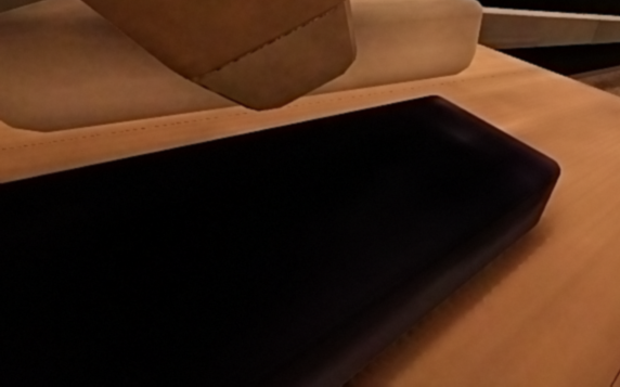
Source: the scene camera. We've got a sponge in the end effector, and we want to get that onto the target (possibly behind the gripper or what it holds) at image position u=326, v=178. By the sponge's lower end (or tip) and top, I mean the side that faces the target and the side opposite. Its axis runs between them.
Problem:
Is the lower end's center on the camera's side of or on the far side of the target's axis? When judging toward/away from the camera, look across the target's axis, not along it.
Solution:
Far side
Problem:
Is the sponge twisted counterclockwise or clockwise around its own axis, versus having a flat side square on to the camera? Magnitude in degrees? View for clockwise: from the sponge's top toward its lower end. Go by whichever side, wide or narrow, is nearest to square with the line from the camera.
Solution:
Clockwise, 2°
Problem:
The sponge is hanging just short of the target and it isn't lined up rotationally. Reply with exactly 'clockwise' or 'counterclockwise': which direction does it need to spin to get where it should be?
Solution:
counterclockwise
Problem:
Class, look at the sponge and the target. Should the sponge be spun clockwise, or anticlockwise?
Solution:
anticlockwise
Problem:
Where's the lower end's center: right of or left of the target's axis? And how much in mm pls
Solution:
Left, 8.9 mm
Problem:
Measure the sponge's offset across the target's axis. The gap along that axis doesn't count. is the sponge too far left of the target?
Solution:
yes
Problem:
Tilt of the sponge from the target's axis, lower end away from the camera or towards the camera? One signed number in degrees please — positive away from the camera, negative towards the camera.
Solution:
2
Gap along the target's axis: 15.7 mm
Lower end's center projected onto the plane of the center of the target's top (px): [290, 109]
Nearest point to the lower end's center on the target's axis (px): [327, 119]
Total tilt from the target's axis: 9°
